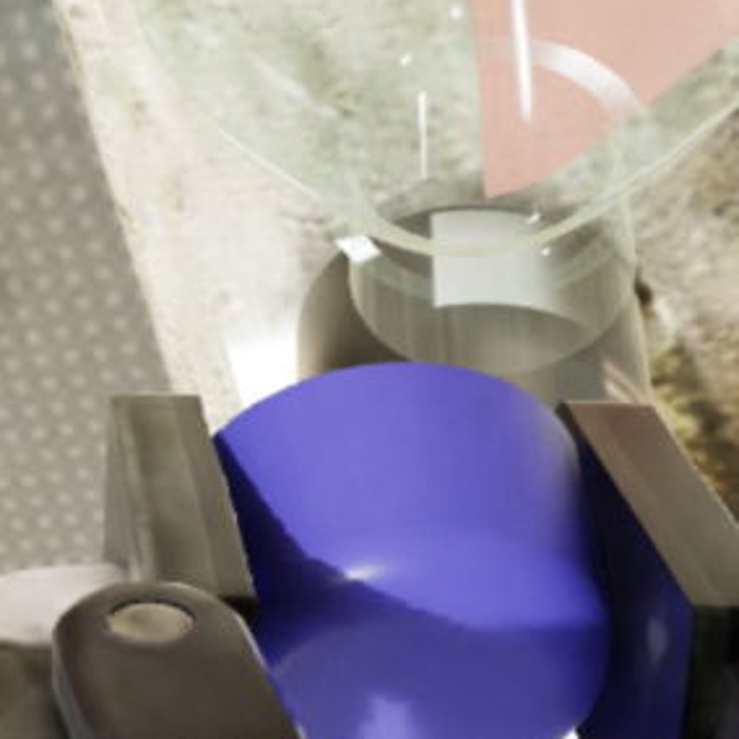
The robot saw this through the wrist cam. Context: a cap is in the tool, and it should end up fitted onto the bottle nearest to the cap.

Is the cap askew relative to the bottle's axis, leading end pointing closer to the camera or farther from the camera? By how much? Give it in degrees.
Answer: Closer, 3 deg
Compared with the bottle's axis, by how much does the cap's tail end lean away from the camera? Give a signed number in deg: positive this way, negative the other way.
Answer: +3
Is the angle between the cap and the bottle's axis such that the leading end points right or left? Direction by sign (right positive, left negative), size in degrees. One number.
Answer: -6
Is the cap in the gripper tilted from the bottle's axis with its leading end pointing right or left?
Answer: Left
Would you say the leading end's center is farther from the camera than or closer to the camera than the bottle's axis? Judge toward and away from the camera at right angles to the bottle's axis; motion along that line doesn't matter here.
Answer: Closer
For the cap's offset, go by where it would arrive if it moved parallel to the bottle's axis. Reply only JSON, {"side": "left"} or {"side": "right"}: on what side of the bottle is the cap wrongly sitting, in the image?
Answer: {"side": "left"}
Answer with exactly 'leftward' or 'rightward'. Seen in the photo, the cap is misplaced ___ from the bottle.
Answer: leftward
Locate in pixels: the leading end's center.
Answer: (378, 497)
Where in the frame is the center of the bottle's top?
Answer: (491, 275)
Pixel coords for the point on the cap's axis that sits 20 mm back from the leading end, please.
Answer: (410, 705)
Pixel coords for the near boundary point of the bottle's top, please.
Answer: (489, 163)
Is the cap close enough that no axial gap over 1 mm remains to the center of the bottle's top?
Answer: No
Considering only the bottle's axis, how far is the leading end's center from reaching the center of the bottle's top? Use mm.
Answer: 34 mm
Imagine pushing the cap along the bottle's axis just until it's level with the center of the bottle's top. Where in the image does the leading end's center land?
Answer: (375, 226)
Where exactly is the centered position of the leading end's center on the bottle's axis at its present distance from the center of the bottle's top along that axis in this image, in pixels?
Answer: (509, 548)
